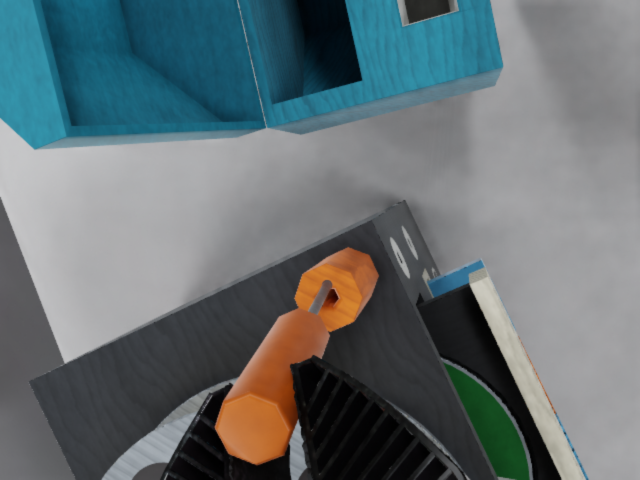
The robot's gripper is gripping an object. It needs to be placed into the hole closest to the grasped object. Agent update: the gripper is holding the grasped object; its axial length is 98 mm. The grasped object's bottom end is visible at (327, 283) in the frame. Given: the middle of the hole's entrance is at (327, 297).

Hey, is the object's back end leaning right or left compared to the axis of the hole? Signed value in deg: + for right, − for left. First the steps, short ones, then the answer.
Leading end at (327, 283)
50 mm back along its center line: (300, 337)
If it were straight, that would be at (288, 318)
The difference has a component of 11.5 px right
At about 3.77 px/mm, that's 11.5 / 3.77 = 3.1 mm
Its back end leans asin(3.1 / 50) = 4° that way, so its leading end points left
=> +4

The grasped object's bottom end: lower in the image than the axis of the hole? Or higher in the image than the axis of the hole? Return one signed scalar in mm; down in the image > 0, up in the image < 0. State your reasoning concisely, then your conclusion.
Leading end at (327, 283), hole at (327, 297)
Gap along the axis ≈ 2.7 mm
Pushed straight in, it lands at (329, 282)
Its miss has a component of 15.8 px up in the image
Scale that way ≈ 2.9 px/mm
Offset = 15.8 / 2.9 = 5.4 mm
=> -5.4

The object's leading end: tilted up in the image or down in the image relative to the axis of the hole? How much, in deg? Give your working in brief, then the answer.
Leading end at (327, 283)
50 mm back along its center line: (300, 337)
If it were straight, that would be at (288, 318)
The difference has a component of 18.3 px down in the image
At about 3.8 px/mm, that's 18.3 / 3.8 = 4.8 mm
Its back end leans asin(4.8 / 50) = 6° that way, so its leading end points up in the image
=> 6 degrees up

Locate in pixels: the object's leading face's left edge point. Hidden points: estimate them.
(322, 283)

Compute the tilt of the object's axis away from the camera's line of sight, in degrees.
18

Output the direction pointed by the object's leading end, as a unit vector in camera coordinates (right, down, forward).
[0.15, -0.21, 0.97]
